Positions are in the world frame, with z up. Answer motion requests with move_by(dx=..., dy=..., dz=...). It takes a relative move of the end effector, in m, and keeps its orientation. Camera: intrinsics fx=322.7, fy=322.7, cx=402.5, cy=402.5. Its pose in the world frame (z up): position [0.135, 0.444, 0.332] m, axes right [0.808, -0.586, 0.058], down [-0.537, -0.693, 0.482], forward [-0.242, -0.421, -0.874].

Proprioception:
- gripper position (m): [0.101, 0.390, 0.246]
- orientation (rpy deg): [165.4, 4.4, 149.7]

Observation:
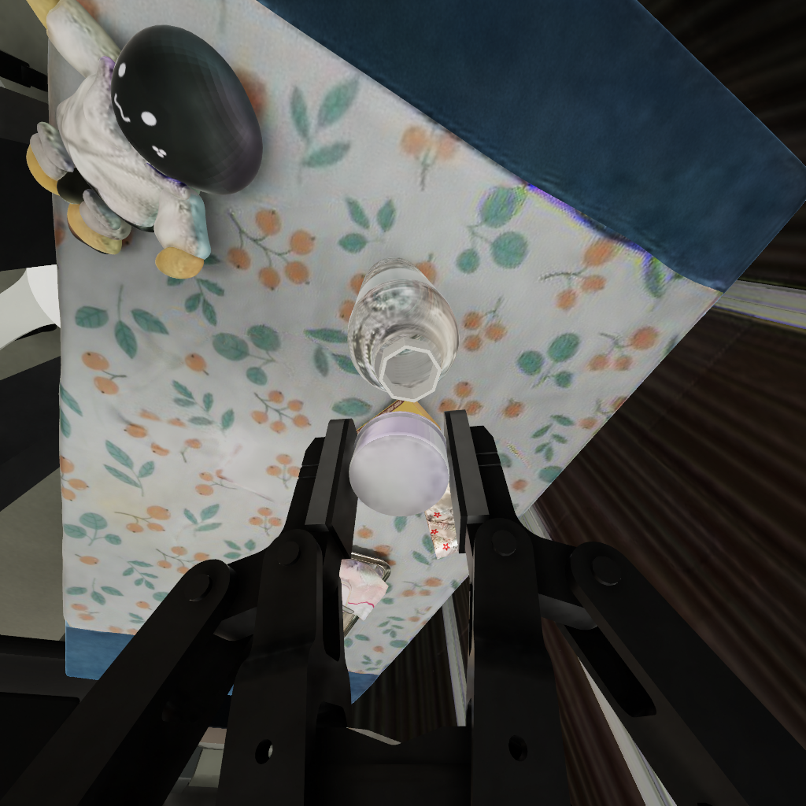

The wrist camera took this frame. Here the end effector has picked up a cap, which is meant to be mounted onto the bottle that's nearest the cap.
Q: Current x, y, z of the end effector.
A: [0.101, 0.390, 0.246]

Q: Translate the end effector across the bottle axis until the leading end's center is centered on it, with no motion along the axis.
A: move_by(dx=0.012, dy=0.007, dz=0.000)
